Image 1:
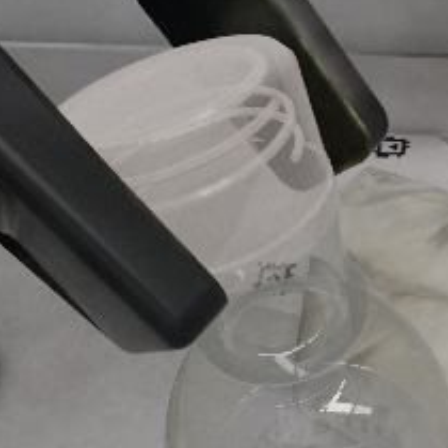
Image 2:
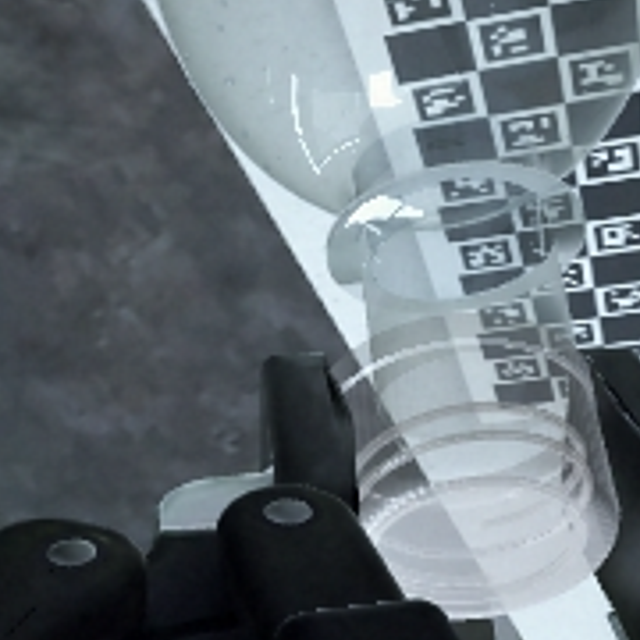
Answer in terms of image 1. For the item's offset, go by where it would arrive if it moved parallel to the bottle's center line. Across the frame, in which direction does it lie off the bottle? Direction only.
left
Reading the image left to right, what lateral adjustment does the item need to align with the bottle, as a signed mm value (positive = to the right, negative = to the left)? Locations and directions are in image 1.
+4 mm
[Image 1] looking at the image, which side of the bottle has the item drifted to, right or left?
left
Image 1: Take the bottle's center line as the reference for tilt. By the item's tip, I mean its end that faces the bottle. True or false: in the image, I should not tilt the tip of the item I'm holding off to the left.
False
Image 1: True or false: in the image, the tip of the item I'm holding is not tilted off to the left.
True
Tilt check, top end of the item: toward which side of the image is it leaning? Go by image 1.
Left
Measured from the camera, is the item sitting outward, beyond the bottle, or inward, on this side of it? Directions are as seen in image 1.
Inward
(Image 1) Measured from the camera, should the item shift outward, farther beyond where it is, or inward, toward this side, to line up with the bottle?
Outward
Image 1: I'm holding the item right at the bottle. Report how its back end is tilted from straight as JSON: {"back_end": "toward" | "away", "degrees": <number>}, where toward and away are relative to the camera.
{"back_end": "away", "degrees": 7.2}
